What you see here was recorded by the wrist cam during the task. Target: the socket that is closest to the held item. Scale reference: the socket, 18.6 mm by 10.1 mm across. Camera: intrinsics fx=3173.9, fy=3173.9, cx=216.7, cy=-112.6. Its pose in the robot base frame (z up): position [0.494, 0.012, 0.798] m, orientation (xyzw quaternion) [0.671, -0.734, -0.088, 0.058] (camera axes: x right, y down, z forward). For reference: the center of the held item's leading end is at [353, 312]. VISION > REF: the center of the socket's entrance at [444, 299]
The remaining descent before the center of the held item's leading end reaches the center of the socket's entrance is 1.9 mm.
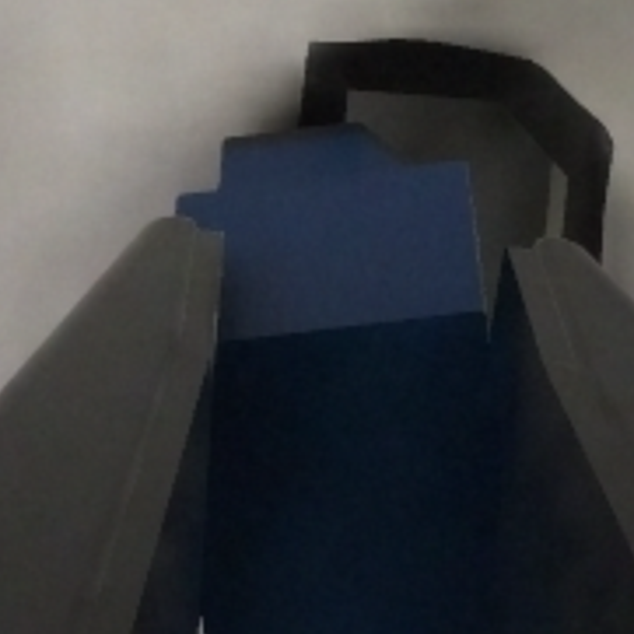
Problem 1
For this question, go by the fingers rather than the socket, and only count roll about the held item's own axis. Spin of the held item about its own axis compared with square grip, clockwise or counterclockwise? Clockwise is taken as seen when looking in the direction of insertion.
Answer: Counterclockwise

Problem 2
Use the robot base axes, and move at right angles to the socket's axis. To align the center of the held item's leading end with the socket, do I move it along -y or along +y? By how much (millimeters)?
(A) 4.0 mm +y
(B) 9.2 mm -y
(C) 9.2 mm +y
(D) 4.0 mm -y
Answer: D

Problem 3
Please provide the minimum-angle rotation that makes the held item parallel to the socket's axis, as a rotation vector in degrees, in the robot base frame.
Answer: [0, 4, 0]

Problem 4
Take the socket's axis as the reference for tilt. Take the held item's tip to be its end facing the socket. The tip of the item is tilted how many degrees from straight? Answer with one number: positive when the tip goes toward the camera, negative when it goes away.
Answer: +4.0°

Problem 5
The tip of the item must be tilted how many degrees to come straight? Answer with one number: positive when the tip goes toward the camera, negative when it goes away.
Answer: -4.0°

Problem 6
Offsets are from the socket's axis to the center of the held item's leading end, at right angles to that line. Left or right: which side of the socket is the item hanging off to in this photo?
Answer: left

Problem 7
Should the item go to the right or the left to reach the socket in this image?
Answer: The right

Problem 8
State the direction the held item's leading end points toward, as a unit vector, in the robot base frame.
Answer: [0.07, -0.01, -1.00]

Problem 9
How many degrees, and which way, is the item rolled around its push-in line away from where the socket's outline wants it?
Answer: 12.0° counterclockwise.

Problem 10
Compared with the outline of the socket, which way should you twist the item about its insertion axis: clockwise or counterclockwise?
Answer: Twist it clockwise.
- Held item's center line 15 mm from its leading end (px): [356, 468]
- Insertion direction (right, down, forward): [0.03, -0.21, 0.98]
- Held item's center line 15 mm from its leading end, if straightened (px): [356, 443]
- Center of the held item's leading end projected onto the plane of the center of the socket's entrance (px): [353, 298]
